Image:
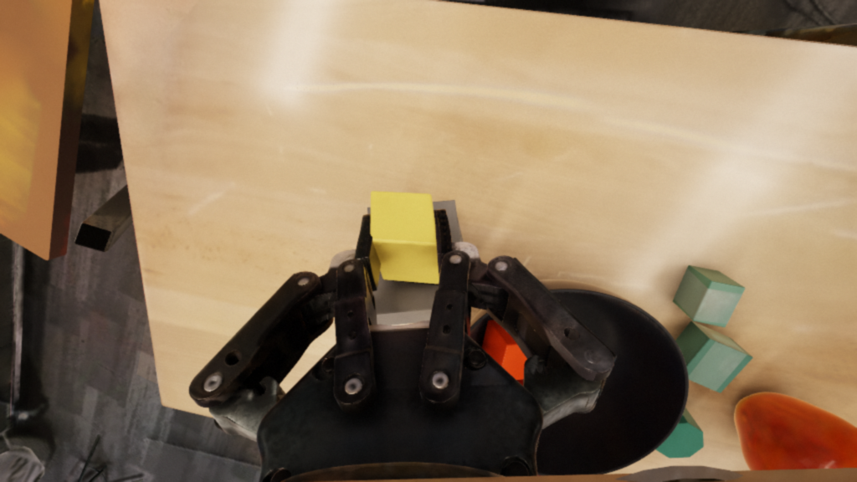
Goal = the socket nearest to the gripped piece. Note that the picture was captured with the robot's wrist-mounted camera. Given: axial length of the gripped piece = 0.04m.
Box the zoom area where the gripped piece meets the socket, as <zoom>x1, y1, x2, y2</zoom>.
<zoom>340, 210, 480, 350</zoom>
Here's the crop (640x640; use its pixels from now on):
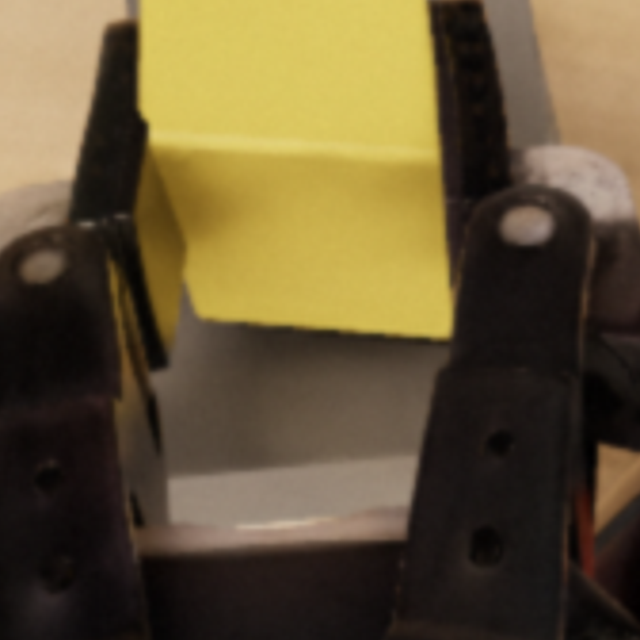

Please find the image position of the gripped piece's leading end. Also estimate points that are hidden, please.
(317, 219)

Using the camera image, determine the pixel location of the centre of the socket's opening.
(318, 206)

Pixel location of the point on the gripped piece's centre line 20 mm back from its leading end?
(301, 130)

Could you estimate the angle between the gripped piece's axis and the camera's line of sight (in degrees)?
33

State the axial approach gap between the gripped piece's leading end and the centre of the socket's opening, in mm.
4.2

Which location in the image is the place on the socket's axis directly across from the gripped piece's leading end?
(316, 194)

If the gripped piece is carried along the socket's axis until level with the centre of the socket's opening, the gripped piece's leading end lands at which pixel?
(319, 231)

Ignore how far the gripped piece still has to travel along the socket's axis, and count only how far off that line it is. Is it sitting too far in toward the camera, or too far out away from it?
Too far in toward the camera

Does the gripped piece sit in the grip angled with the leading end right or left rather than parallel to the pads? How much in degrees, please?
0°

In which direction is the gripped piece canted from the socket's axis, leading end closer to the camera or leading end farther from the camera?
closer
